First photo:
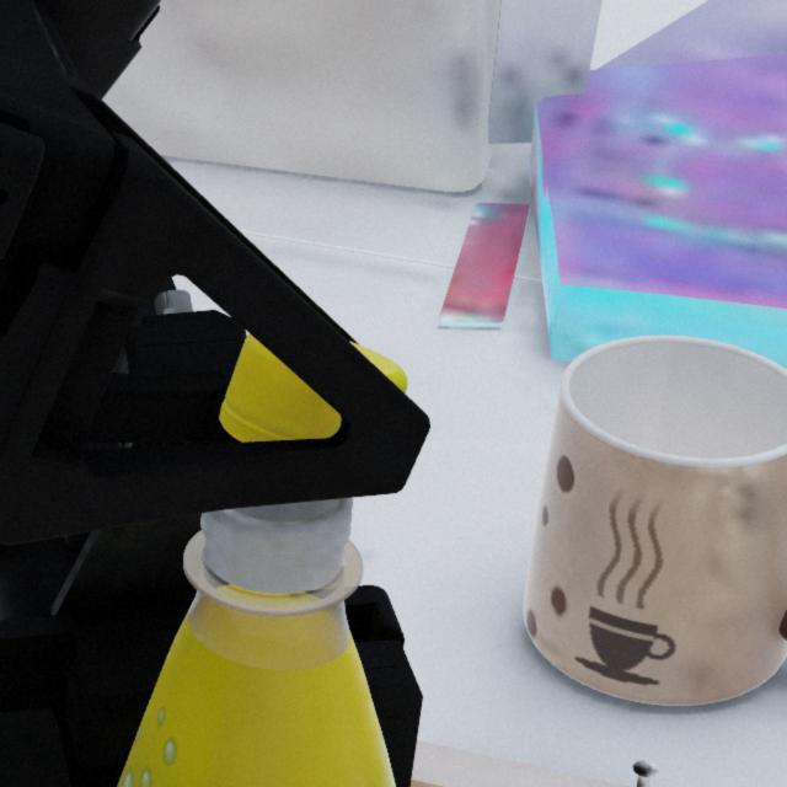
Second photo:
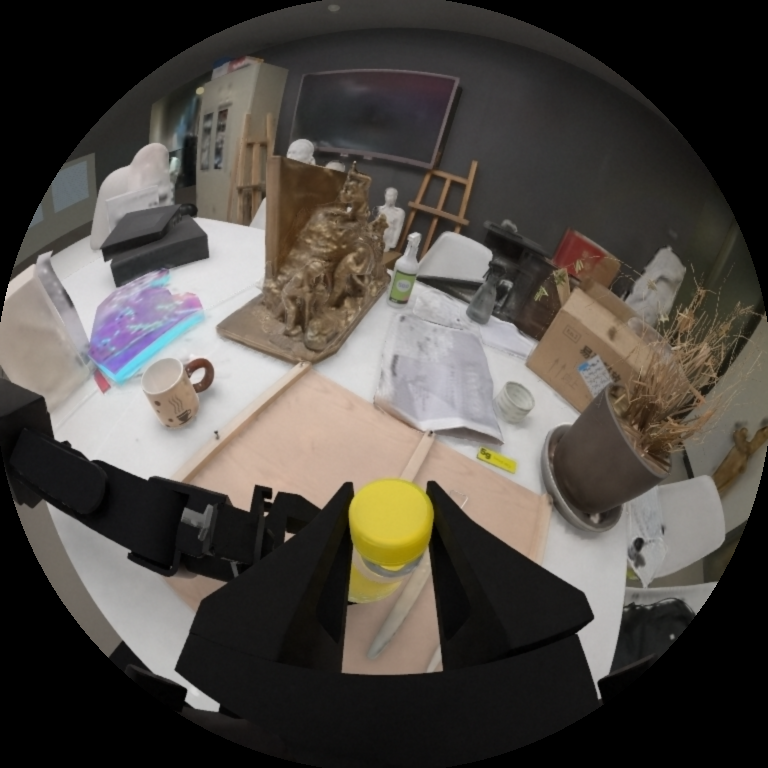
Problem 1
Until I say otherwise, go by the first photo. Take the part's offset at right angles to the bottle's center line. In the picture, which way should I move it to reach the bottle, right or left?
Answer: left
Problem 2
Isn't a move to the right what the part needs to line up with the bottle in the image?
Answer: No
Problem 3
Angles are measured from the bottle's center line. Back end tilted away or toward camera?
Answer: away
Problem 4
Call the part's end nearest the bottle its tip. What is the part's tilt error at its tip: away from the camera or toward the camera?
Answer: The tip is off by 16.3° toward the camera.
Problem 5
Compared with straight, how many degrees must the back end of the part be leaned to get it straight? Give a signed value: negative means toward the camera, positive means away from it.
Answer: -16.3°
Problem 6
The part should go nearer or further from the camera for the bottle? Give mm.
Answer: Nearer, 4.4 mm.
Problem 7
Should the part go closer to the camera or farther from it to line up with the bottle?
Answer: Closer
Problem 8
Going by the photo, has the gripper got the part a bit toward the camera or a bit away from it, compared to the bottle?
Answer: A bit away from the camera, 4.4 mm.
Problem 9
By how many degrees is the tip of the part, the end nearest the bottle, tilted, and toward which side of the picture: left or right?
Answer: 12.4° to the left
